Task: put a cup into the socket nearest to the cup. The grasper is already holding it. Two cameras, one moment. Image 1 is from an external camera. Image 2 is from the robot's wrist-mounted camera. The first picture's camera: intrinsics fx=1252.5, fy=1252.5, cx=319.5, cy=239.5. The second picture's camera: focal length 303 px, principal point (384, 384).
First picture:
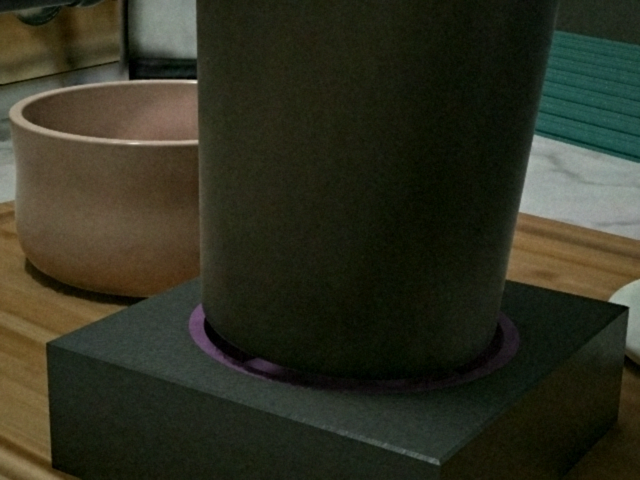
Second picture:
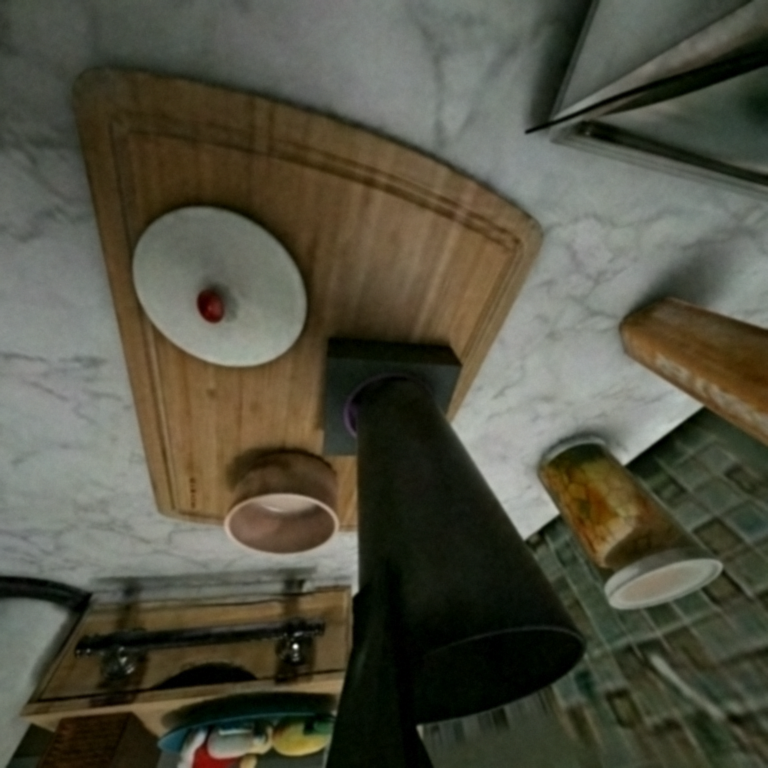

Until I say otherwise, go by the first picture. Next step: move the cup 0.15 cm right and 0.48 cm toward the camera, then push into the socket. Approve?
Not yet. That move goes the wrong way. Tilt the cup's tail end 3 degrees left and 3 degrees away from the camera, pivoting on its leading end. Move the cup 0.15 cm right and 0.48 cm away from the camera. Then push it straight in.
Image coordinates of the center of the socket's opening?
(353, 325)
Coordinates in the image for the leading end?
(347, 316)
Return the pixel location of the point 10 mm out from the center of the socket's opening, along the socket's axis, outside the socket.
(354, 287)
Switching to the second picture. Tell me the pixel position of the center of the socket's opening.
(389, 413)
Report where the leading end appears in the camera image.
(396, 415)
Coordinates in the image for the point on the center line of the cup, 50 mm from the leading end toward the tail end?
(408, 457)
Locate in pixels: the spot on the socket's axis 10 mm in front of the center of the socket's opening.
(391, 421)
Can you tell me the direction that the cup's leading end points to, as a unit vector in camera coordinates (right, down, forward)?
[-0.14, -0.51, 0.85]
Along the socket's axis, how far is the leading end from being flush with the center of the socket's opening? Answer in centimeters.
0.42 cm
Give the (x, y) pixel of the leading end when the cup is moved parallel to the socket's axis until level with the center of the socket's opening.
(395, 412)
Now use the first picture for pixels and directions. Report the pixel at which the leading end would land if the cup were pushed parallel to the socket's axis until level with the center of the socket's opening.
(346, 332)
